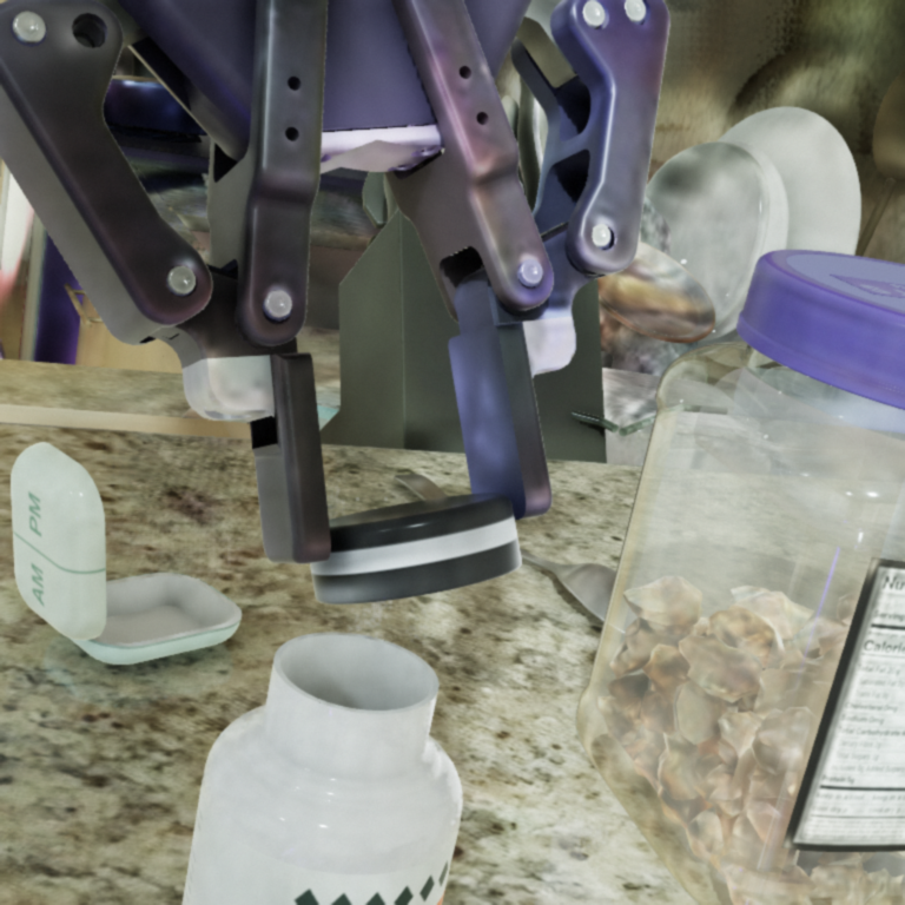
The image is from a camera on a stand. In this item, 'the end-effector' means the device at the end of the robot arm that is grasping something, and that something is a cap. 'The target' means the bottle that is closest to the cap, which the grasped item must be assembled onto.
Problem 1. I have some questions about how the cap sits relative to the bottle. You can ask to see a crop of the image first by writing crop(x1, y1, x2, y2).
crop(180, 445, 640, 905)
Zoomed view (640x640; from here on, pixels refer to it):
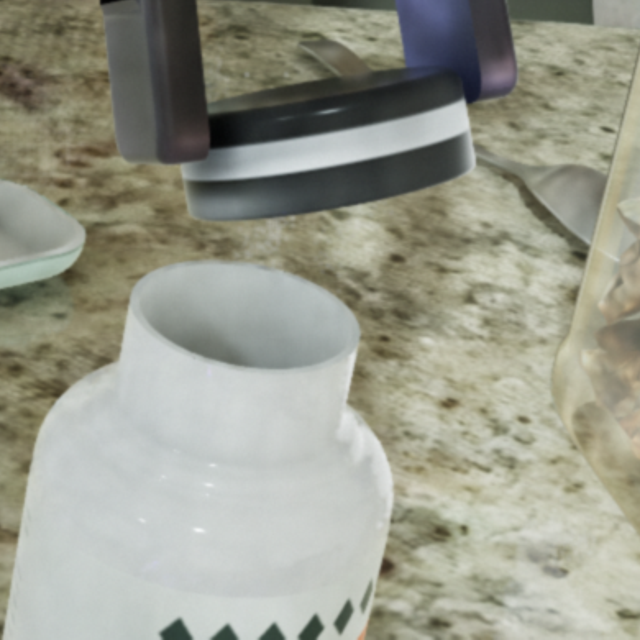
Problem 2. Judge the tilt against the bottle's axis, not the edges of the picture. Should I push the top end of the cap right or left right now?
Right
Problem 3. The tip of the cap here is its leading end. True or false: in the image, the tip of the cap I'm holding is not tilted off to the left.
True
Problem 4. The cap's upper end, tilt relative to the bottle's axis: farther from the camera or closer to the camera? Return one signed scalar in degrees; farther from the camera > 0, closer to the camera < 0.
16.0
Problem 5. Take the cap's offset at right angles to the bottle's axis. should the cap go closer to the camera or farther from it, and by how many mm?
closer to the camera, 10.4 mm
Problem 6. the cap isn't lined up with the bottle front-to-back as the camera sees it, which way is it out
back, away from the camera
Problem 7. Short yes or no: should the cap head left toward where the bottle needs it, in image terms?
Yes
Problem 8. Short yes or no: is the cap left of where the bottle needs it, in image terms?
No
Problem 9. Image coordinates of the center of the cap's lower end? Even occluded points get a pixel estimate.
[333, 190]
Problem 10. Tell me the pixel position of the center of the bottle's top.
[246, 314]
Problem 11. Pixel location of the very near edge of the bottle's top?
[232, 370]
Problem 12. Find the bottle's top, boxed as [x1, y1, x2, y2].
[131, 259, 360, 373]
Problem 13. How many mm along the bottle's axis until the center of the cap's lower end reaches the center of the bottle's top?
15.8 mm
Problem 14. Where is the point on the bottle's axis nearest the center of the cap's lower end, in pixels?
[266, 208]
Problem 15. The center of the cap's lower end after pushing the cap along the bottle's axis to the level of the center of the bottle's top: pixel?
[312, 292]
